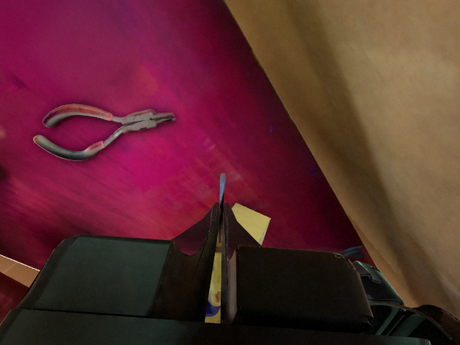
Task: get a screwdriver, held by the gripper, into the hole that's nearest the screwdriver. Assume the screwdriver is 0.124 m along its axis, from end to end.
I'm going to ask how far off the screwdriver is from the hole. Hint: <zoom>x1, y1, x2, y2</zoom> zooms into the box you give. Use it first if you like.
<zoom>170, 220, 280, 330</zoom>
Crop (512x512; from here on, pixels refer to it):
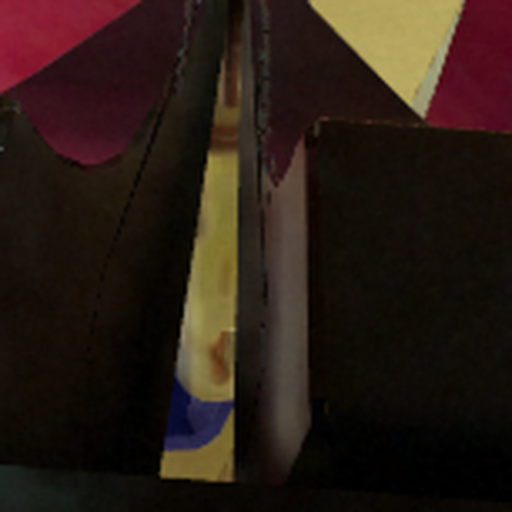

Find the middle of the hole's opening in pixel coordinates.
(165, 368)

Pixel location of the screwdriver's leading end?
(216, 359)

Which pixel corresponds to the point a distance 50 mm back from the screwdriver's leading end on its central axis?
(225, 175)

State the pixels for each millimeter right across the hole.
5.3

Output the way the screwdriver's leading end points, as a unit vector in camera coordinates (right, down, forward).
[-0.06, 0.88, 0.48]

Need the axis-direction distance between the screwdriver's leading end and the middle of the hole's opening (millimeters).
1.7 mm

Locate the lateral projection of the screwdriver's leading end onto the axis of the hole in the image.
(166, 363)

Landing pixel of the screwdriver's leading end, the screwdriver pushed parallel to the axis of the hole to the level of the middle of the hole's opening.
(214, 364)

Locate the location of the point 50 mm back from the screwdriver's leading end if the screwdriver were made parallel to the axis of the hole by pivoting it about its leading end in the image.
(252, 195)

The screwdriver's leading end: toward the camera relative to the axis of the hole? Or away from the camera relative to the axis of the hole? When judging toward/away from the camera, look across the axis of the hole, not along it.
away

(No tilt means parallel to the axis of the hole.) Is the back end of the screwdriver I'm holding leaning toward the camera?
No.

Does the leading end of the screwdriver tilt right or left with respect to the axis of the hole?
right
